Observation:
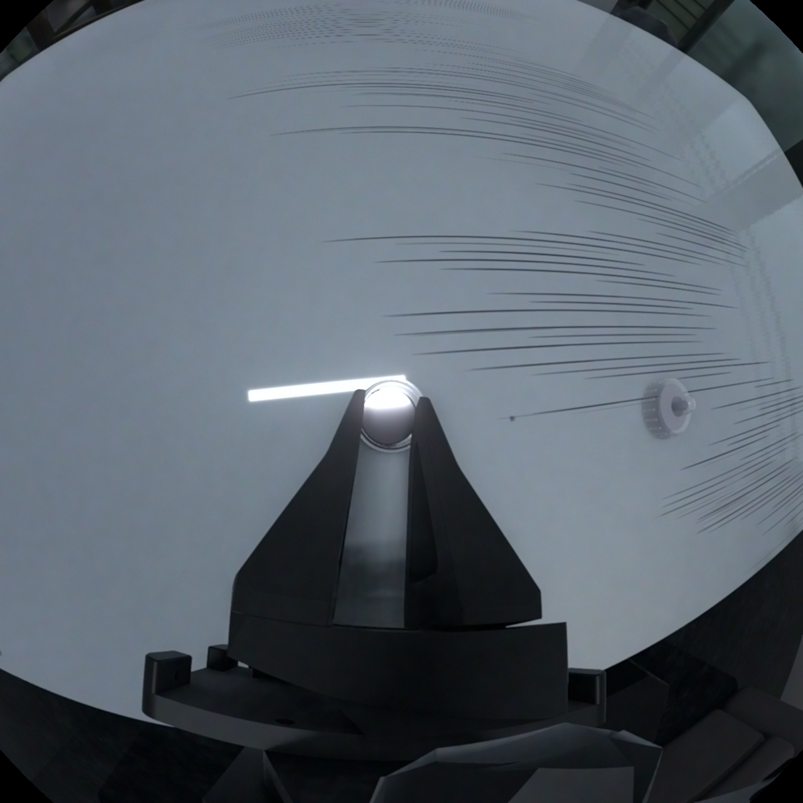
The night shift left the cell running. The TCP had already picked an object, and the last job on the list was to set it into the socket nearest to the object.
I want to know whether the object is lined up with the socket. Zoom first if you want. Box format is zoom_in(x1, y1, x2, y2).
zoom_in(320, 360, 450, 490)
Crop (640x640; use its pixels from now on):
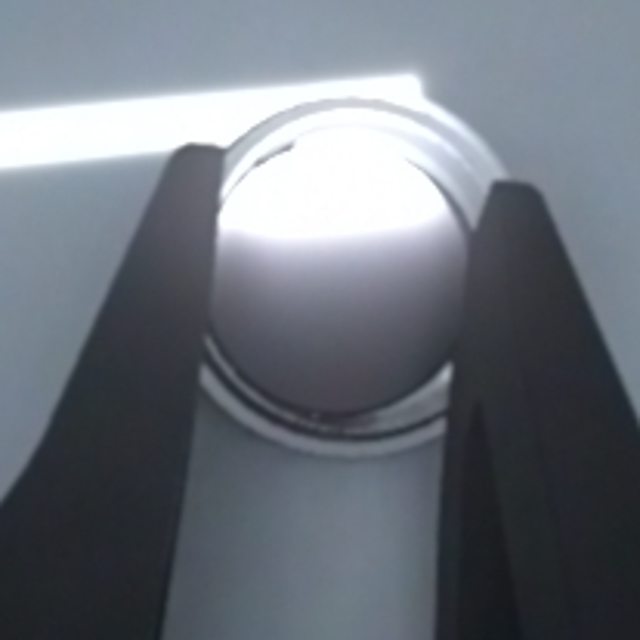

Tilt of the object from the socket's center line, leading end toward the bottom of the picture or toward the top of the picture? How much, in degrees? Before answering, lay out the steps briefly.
Leading end at (334, 282)
10 mm back along its center line: (347, 270)
If it were straight, that would be at (347, 272)
The difference has a component of 2.2 px toward the top of the picture
At about 14.62 px/mm, that's 2.2 / 14.62 = 0.2 mm
Its rear end leans asin(0.2 / 10) = 1° that way, so its leading end points toward the bottom of the picture
Final answer: Down, 1°

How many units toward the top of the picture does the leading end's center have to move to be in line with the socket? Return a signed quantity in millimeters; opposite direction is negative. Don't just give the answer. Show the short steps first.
Leading end at (334, 282), socket at (358, 262)
Gap along the axis ≈ 3.0 mm
Pushed straight in, it lands at (331, 284)
Its miss has a component of 22.5 px toward the bottom of the picture
Scale that way ≈ 13.22 px/mm
Offset = 22.5 / 13.22 = 1.7 mm
Final answer: +1.7
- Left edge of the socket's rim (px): (209, 260)
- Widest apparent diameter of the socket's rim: 296 px
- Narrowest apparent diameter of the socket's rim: 289 px
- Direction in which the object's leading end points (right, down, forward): [-0.13, 0.12, 0.98]
